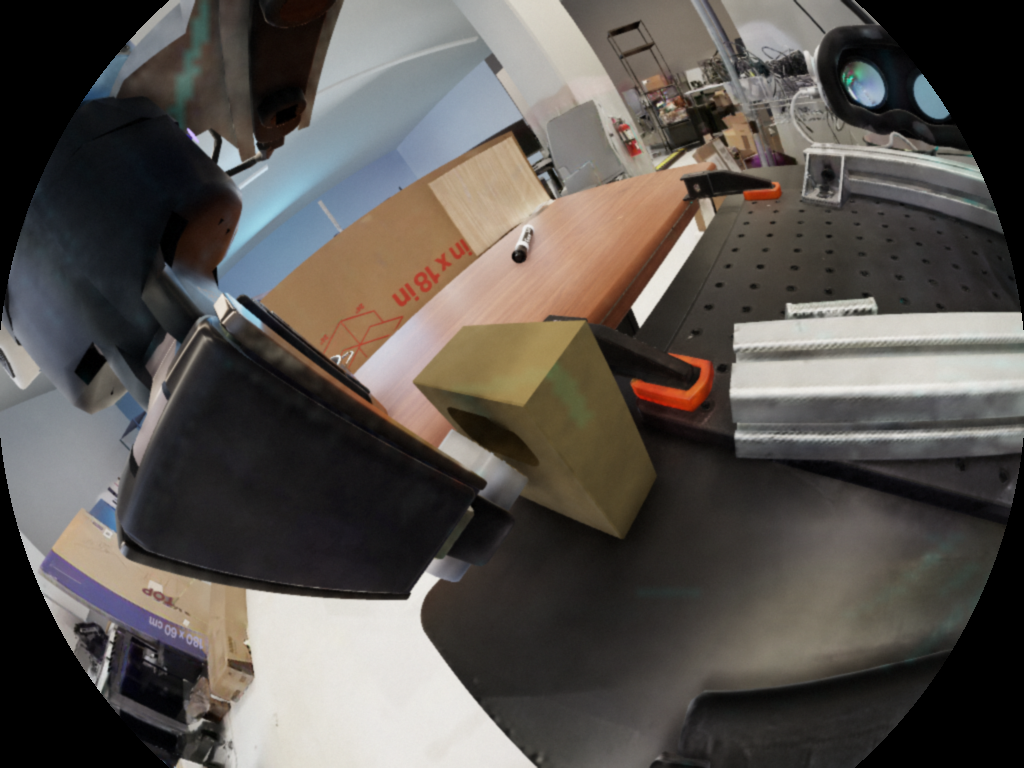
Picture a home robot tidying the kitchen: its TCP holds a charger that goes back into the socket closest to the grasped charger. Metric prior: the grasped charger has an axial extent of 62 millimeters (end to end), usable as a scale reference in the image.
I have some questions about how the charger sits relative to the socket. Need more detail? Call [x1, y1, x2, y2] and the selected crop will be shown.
[420, 360, 600, 540]
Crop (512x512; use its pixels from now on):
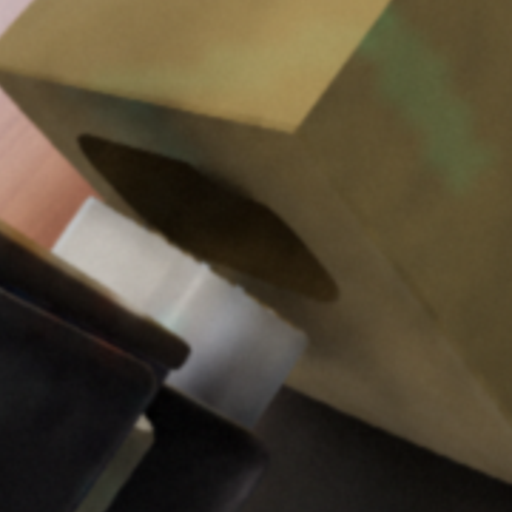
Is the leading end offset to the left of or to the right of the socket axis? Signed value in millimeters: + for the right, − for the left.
+3.2
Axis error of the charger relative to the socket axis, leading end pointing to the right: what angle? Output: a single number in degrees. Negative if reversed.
-2.7
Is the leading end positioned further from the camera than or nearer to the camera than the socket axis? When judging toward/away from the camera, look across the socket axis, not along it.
Further
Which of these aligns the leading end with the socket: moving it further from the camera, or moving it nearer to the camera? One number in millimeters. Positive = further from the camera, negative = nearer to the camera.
-5.0
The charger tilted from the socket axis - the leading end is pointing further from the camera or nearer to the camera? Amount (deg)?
Nearer, 10.8°
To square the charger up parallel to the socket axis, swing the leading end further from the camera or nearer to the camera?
Further
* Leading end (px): (195, 263)
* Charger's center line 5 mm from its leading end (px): (174, 294)
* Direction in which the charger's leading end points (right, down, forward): [0.55, -0.80, 0.23]
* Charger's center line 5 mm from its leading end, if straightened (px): (174, 293)
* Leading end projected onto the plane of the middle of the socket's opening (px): (214, 239)
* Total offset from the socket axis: 6.0 mm
